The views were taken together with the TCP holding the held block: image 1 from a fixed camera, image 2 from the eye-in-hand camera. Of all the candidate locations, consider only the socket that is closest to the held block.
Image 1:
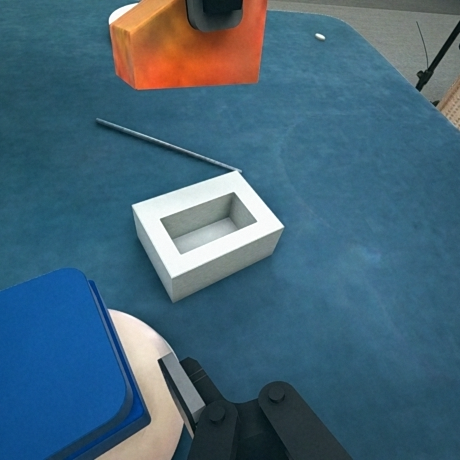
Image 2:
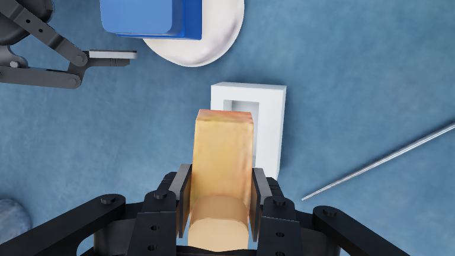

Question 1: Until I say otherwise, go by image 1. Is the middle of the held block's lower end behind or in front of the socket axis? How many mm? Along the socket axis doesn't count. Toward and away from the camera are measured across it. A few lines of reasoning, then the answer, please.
Image 1: leading end at (188, 78), socket at (209, 220)
Image 2: leading end at (222, 157), socket at (239, 133)
Let g be the gap along the axis, d the offset away from image 1's camera, and s the offset to the right in image 1
s ≈ -18.7 mm
In image 1 it looks 67.4 mm out along the axis: 0.62 g + 0.78 d + 0.05 s = 67.4
In image 2 it looks 1.8 mm across the axis (right is positive): 1.0 d + 0.09 s = 1.8
Solving: g = 105.8 mm, d = 3.5 mm
=> behind, 3.5 mm
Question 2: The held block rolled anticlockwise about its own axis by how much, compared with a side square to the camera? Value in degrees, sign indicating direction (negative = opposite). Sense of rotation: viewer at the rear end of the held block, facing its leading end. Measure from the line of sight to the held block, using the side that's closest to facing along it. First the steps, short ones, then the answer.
Across its leading end, its midline runs from (124, 81) to (241, 76)
Square to the camera, that would run from (123, 74) to (251, 82)
So it's rolled about 25° anticlockwise
=> 25
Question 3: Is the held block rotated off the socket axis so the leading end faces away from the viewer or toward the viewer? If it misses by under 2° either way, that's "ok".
toward
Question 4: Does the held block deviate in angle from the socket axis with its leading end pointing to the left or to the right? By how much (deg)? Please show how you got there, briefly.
Leading end at (188, 78)
20 mm back along its center line: (188, 29)
If it were straight, that would be at (189, 33)
The difference has a component of 2.3 px to the left
At about 2.3 px/mm, that's 2.3 / 2.3 = 1.0 mm
Its rear end leans asin(1.0 / 20) = 3° that way, so its leading end points to the right
=> right, 3°
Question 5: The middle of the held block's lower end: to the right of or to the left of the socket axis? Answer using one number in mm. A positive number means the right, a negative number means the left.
-18.7
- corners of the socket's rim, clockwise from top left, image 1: (159, 218), (234, 191), (258, 221), (180, 255)
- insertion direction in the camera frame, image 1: [-0.13, 0.59, 0.80]
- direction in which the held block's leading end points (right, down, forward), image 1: [-0.07, 0.79, 0.61]
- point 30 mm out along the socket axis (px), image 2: (232, 142)
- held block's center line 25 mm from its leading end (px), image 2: (221, 178)
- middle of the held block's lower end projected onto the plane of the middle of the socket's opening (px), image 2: (253, 121)
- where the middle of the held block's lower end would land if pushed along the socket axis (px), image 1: (185, 214)
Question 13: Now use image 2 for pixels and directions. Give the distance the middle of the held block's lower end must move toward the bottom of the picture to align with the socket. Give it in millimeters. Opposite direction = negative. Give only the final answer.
13.6
